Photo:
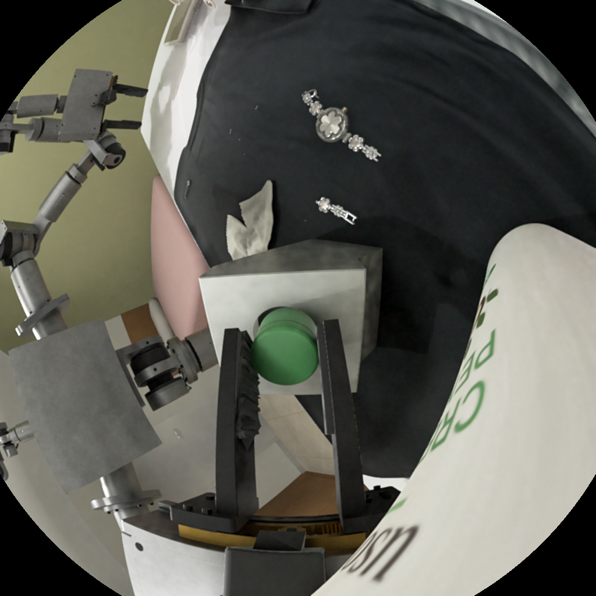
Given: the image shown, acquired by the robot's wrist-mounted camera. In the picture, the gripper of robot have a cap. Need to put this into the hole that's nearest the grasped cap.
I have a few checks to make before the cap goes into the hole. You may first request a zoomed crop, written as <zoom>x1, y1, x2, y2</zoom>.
<zoom>200, 260, 350, 410</zoom>
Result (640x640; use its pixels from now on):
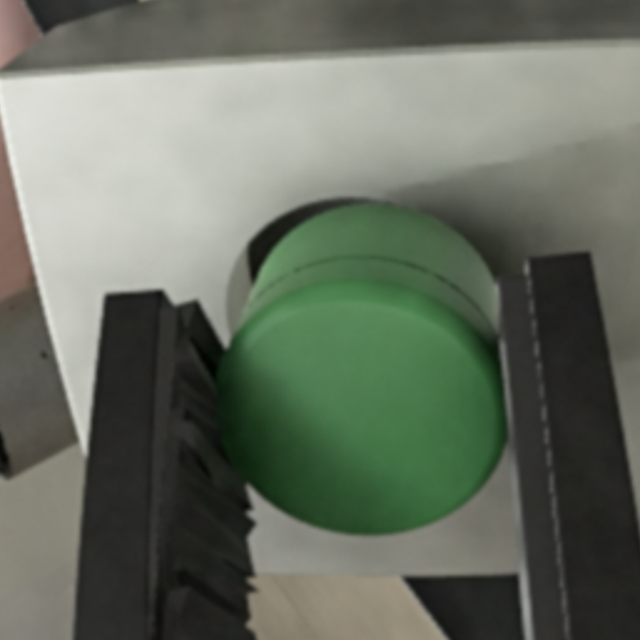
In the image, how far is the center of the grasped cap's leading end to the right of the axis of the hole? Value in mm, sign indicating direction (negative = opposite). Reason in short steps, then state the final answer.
Leading end at (376, 321), hole at (357, 319)
Gap along the axis ≈ 3.1 mm
Pushed straight in, it lands at (377, 308)
Its miss has a component of 18.2 px to the right
Scale that way ≈ 7.65 px/mm
Offset = 18.2 / 7.65 = 2.4 mm
So: 2.4
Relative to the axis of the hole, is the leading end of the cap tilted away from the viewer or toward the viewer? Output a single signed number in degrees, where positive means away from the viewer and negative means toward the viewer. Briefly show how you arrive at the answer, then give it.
If it were straight, the cap would be seen about 32° from end-on
It's seen about 26° from end-on
Its tail end leans 32 - 26 = 6° toward the viewer, so its leading end points away from the viewer
So: 6
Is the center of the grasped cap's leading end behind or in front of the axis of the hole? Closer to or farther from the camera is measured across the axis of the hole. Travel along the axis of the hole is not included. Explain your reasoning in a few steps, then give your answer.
Leading end at (376, 321), hole at (357, 319)
Gap along the axis ≈ 3.1 mm
Pushed straight in, it lands at (377, 308)
Its miss has a component of 13.7 px toward the viewer
Scale that way ≈ 6.5 px/mm
Offset = 13.7 / 6.5 = 2.1 mm
So: In front
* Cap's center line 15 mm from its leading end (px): (367, 377)
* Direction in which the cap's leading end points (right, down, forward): [0.03, -0.28, 0.96]
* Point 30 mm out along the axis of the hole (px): (332, 464)
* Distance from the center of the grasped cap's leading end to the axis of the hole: 3.2 mm
